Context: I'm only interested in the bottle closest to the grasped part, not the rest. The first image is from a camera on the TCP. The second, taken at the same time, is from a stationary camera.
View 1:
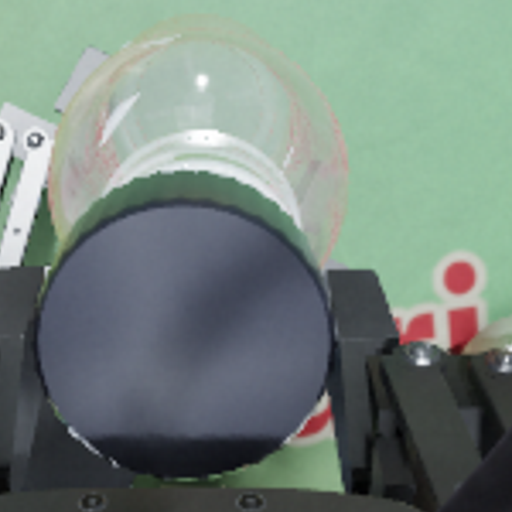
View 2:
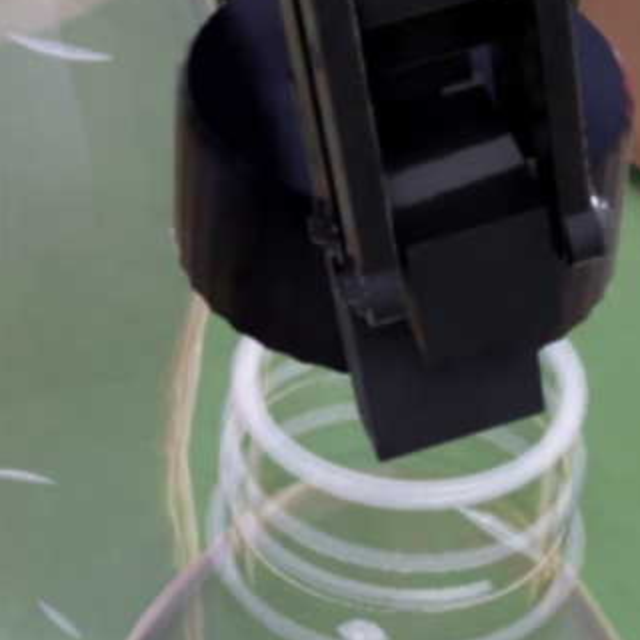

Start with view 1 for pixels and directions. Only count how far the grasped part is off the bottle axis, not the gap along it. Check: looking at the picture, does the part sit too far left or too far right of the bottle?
Too far left
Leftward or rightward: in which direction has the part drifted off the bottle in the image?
Leftward
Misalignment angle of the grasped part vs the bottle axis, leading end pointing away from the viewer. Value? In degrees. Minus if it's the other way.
-1
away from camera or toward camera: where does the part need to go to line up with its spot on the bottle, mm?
toward camera, 1.8 mm
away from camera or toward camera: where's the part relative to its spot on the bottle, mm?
away from camera, 1.8 mm
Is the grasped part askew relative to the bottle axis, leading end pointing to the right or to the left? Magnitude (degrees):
0°
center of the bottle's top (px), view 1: (198, 263)
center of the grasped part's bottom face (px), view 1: (185, 304)
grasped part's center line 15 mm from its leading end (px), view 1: (184, 341)
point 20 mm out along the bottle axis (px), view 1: (198, 302)
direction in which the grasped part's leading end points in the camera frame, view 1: [-0.05, -0.27, 0.96]
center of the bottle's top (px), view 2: (410, 372)
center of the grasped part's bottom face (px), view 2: (398, 233)
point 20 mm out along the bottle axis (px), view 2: (425, 205)
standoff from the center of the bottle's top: 15.7 mm
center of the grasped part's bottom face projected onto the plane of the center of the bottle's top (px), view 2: (387, 362)
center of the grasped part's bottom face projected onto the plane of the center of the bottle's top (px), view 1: (186, 274)
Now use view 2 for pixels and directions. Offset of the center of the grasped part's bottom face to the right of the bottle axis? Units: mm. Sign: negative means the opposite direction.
-2.2
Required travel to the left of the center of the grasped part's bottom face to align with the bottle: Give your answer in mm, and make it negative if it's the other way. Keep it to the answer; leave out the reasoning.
-2.2
